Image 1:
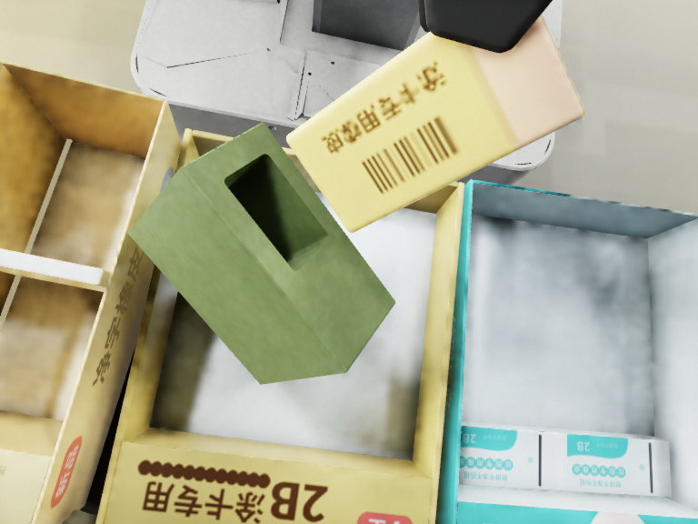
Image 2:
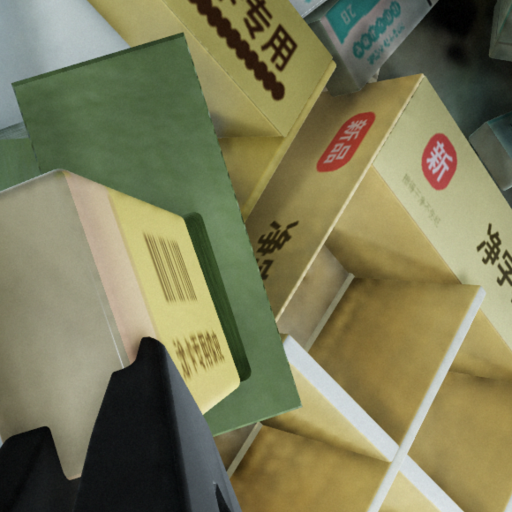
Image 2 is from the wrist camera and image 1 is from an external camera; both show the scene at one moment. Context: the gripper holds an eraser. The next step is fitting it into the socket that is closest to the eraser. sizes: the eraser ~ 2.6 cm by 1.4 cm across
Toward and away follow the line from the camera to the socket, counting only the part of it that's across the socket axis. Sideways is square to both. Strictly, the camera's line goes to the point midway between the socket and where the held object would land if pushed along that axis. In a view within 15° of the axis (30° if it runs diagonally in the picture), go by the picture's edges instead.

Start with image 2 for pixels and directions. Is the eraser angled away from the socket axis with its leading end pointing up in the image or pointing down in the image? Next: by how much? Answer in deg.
1.0 deg up
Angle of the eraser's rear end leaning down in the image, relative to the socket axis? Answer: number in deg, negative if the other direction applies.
1.0
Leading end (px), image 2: (167, 315)
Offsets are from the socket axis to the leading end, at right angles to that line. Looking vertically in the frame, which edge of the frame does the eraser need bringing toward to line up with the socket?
The top edge
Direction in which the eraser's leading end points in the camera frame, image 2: [0.18, -0.03, 0.98]
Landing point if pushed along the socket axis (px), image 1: (287, 206)
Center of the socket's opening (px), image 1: (280, 211)
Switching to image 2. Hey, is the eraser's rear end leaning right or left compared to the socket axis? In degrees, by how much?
15.4 deg left
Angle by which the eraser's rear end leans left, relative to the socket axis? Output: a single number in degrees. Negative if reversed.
15.4
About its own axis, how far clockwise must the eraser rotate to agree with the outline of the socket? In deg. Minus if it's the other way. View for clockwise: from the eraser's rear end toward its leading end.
1.8
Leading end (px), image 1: (327, 178)
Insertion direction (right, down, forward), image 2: [-0.09, -0.01, 1.00]
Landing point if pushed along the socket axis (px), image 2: (161, 314)
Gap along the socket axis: 0.0182 m
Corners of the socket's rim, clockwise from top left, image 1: (221, 180), (266, 152), (331, 238), (295, 273)
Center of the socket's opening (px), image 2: (177, 309)
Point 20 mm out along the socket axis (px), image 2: (186, 310)
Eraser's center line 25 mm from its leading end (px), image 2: (121, 321)
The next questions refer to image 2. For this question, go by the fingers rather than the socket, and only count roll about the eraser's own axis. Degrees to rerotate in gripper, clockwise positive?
+2.1°
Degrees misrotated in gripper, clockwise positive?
-2.1°
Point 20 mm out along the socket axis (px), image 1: (325, 179)
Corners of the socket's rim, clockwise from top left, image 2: (100, 240), (199, 209), (253, 377), (155, 410)
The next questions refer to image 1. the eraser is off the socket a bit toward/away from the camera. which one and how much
away, 2.7 mm
